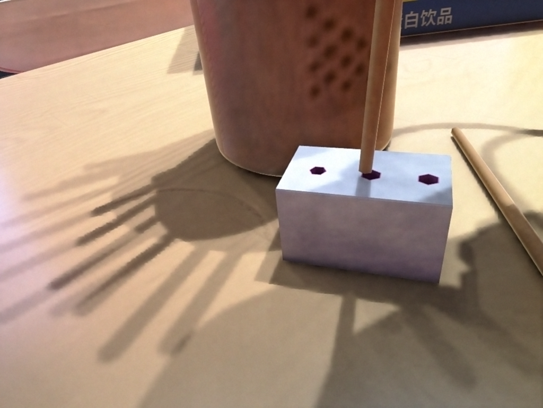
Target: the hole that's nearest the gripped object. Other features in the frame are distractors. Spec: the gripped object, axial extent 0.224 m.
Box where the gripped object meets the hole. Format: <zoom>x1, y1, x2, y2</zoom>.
<zoom>310, 100, 430, 220</zoom>
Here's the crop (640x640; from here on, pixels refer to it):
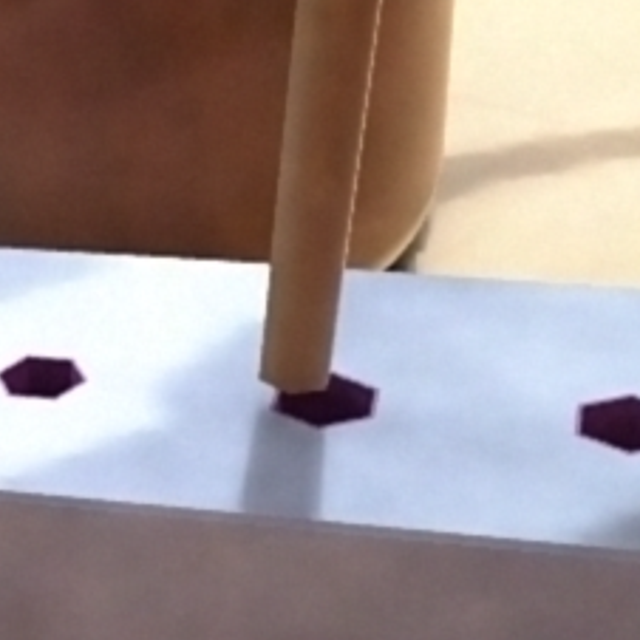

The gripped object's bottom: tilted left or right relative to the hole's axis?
left

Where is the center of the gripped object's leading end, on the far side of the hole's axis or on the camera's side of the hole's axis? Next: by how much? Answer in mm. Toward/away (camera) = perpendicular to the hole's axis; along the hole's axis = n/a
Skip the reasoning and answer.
camera's side, 0.9 mm

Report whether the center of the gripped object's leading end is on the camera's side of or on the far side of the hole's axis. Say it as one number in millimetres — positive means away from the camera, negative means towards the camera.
-0.9

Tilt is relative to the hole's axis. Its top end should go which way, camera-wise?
Toward the camera.

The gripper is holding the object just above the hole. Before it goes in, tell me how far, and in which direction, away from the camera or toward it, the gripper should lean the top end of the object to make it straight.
2 degrees, toward the camera

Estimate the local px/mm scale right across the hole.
16.3

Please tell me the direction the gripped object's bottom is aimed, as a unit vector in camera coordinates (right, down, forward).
[0.02, 0.83, 0.56]

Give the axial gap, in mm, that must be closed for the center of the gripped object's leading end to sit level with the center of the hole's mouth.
2.2 mm

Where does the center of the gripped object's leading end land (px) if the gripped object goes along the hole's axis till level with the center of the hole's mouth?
[293, 406]

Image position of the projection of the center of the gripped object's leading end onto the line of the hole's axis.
[326, 369]

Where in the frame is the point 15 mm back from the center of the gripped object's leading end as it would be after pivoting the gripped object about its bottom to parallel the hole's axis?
[302, 155]

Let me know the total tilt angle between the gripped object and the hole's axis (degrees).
4°
